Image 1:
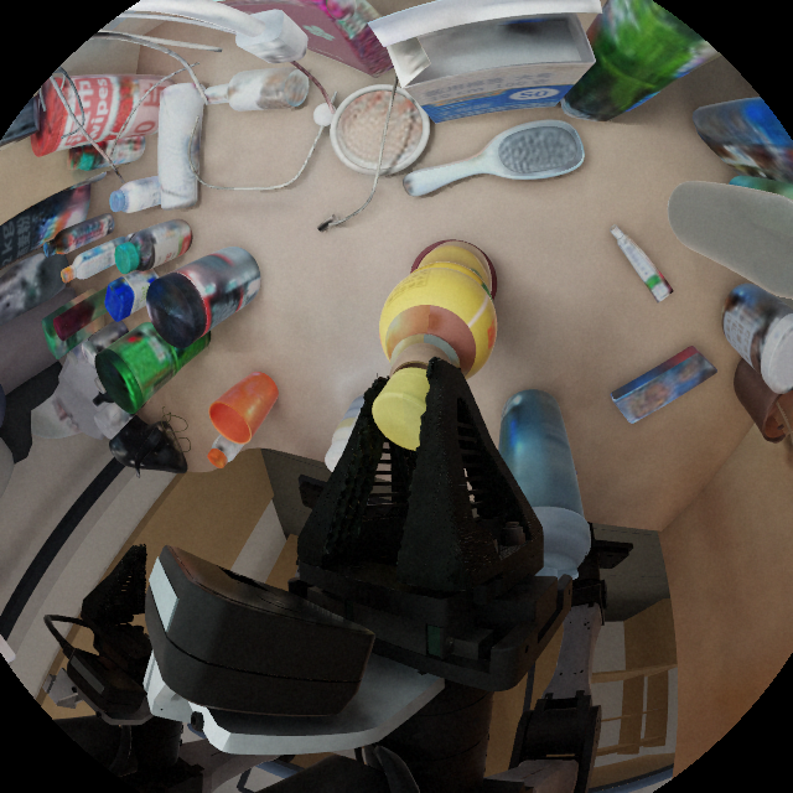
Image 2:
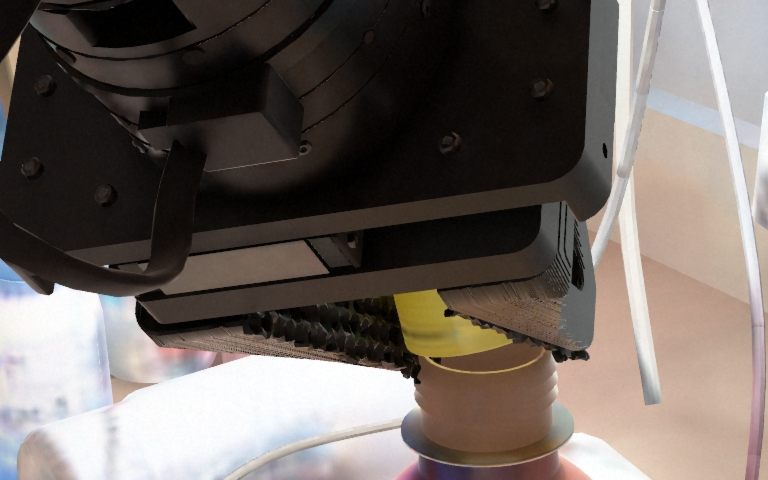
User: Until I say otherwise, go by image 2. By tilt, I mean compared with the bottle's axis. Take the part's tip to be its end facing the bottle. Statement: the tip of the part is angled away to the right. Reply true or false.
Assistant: true

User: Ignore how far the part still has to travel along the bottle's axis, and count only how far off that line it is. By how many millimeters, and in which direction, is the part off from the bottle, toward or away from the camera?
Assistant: 3.4 mm toward the camera

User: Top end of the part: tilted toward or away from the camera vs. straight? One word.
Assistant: away

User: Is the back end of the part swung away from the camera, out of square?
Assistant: Yes

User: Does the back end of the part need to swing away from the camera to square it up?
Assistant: No
